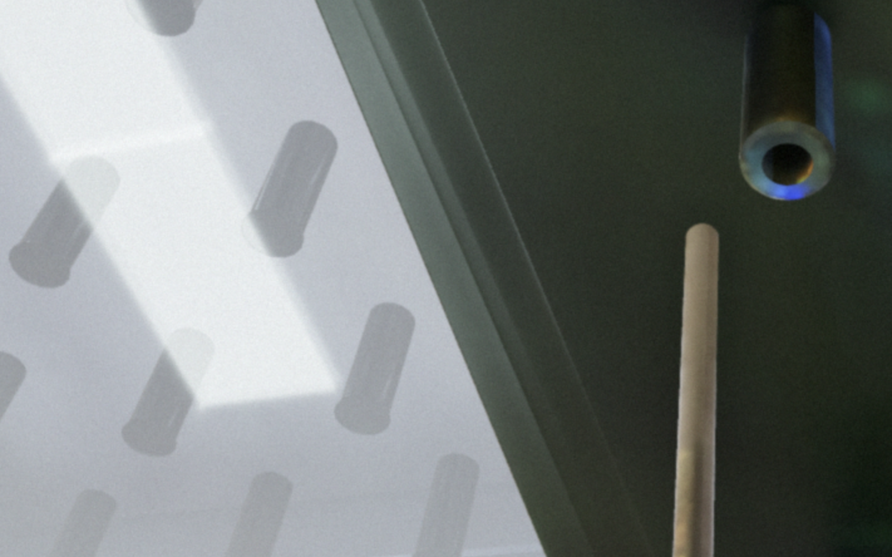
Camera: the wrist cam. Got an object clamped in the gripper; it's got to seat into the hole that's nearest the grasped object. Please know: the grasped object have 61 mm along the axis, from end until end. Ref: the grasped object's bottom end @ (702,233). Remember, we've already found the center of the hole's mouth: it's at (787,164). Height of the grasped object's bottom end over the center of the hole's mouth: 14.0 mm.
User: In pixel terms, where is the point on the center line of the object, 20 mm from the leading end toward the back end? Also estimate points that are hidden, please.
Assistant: (694,492)
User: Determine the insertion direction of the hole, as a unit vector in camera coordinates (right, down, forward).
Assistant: [0.09, -0.64, 0.76]
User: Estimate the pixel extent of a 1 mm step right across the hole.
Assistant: 14.2
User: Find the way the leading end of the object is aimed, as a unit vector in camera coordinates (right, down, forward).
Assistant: [0.05, -0.69, 0.73]
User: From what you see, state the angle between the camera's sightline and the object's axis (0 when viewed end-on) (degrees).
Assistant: 42.1 degrees
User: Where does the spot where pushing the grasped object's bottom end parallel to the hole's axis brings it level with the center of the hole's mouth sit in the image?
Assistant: (712,106)
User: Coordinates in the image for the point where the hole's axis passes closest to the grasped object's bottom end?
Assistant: (786,295)
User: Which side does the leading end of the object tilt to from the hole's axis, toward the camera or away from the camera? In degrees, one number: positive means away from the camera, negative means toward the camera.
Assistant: -3.1
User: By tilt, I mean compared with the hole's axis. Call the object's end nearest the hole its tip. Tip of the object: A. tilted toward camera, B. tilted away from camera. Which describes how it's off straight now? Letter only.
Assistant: A
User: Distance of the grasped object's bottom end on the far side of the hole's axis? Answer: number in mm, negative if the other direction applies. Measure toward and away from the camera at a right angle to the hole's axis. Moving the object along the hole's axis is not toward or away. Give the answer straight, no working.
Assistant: -4.8
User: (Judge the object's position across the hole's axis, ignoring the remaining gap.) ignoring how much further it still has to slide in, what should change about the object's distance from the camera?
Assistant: make it farther
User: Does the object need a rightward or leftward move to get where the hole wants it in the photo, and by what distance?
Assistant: Rightward, 5.4 mm
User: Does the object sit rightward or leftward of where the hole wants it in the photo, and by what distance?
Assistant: Leftward, 5.4 mm
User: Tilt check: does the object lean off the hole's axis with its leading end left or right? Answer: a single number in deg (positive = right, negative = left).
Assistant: -1.7
